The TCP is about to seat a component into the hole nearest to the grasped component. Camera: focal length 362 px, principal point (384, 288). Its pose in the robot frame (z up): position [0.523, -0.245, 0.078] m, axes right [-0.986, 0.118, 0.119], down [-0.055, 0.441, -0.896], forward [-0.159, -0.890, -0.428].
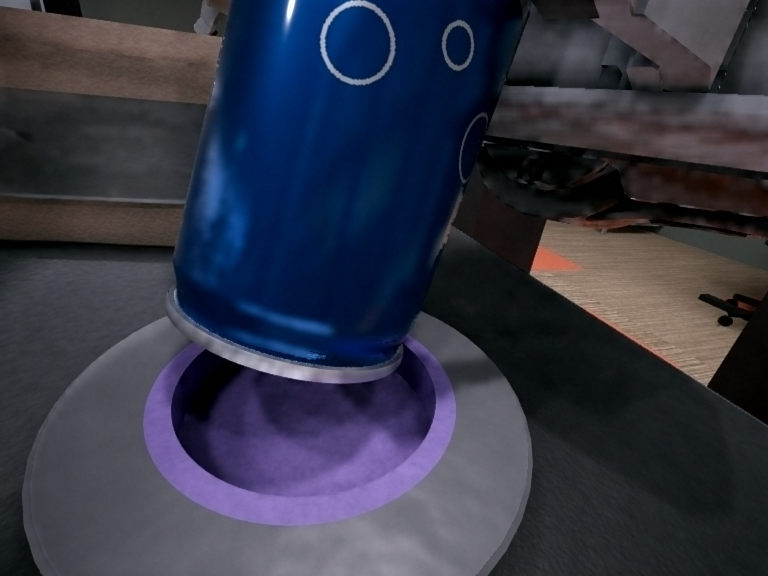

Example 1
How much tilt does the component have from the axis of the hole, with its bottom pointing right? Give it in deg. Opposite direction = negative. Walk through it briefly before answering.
Bottom at (293, 324)
50 mm back along its center line: (360, 100)
If it were straight, that would be at (297, 73)
The difference has a component of 67.0 px right
At about 5.43 px/mm, that's 67.0 / 5.43 = 12.3 mm
Its back end leans asin(12.3 / 50) = 14° that way, so its bottom points left
Answer: -14
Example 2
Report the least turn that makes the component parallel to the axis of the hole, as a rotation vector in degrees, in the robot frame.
[-12, 14, 0]
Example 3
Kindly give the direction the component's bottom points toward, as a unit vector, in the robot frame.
[0.23, 0.21, -0.95]
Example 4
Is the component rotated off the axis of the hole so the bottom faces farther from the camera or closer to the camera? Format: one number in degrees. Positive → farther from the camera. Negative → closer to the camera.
-12
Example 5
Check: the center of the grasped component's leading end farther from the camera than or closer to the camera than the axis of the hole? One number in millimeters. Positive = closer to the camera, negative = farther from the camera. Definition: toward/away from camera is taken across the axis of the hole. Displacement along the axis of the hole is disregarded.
-5.7
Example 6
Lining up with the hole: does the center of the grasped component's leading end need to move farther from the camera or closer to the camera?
closer
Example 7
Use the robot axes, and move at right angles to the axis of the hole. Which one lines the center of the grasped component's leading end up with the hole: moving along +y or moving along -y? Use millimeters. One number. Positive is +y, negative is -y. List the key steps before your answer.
Move right ≈ 4.8 mm, along [-1.00, -0.06, 0.00]
Move farther from the camera ≈ -5.7 mm, along [0.06, -1.00, 0.00]
y: 4.8 × -0.06 + -5.7 × -1.0 = 5.4 mm
Answer: 5.4
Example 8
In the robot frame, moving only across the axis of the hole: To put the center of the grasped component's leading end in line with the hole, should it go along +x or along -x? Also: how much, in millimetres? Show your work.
Move right ≈ 4.8 mm, along [-1.00, -0.06, 0.00]
Move farther from the camera ≈ -5.7 mm, along [0.06, -1.00, 0.00]
x: 4.8 × -1.0 + -5.7 × 0.06 = -5.1 mm
Answer: 5.1 mm -x
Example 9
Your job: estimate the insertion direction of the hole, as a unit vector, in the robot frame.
[0.00, 0.00, -1.00]
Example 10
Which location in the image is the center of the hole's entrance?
(313, 379)
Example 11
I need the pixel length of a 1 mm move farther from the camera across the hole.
2.9
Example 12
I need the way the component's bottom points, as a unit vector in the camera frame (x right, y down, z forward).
[-0.32, 0.93, 0.18]
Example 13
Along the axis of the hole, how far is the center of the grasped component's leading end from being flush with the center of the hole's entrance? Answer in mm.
11.3 mm
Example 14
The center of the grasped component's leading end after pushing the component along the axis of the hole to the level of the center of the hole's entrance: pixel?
(293, 363)
